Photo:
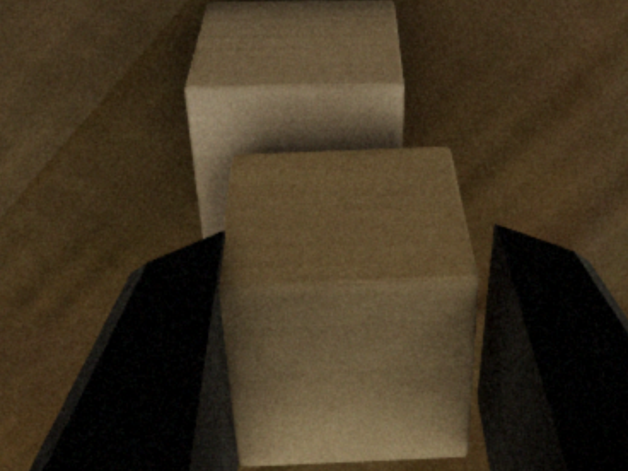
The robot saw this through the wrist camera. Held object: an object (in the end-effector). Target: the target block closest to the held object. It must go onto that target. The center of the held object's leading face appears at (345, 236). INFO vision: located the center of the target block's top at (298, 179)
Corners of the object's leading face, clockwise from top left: (232, 152), (450, 144), (444, 311), (251, 319)
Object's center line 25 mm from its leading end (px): (349, 362)
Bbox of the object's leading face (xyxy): [232, 144, 450, 319]
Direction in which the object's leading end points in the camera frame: [-0.04, -0.58, 0.82]
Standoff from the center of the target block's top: 3.2 mm
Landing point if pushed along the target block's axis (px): (344, 222)
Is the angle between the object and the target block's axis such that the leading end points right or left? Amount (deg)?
Left, 1 degree
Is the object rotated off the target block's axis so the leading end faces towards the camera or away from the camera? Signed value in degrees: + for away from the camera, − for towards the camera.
+1
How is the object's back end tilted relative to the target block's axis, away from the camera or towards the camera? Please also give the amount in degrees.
Towards, 1 degree
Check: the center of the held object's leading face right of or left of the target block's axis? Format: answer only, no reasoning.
Right
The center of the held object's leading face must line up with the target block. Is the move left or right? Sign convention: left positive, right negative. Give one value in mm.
+6.4
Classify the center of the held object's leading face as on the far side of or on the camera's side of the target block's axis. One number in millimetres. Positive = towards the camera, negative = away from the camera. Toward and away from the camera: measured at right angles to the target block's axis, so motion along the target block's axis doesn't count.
-7.0
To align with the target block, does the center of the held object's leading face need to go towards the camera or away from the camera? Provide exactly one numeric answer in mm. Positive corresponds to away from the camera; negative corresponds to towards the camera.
-7.0
